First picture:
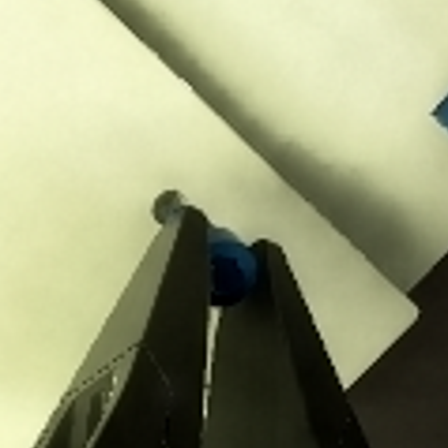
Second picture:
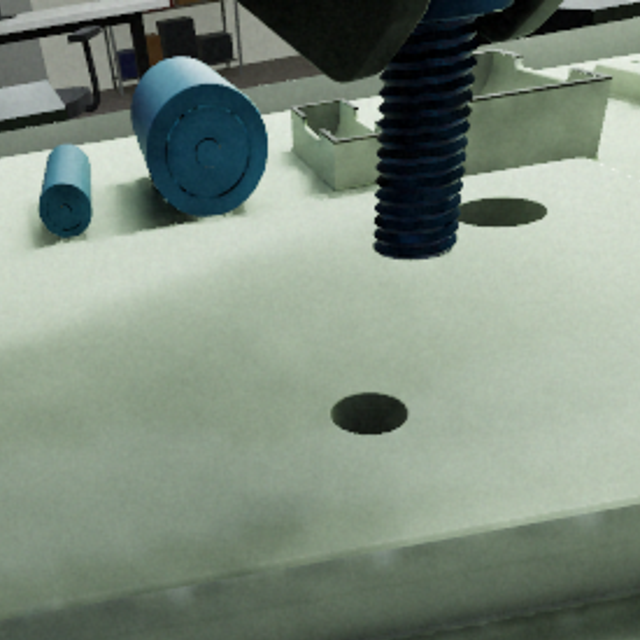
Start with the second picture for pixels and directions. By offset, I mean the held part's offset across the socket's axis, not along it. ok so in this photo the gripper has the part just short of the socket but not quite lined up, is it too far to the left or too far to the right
too far to the right
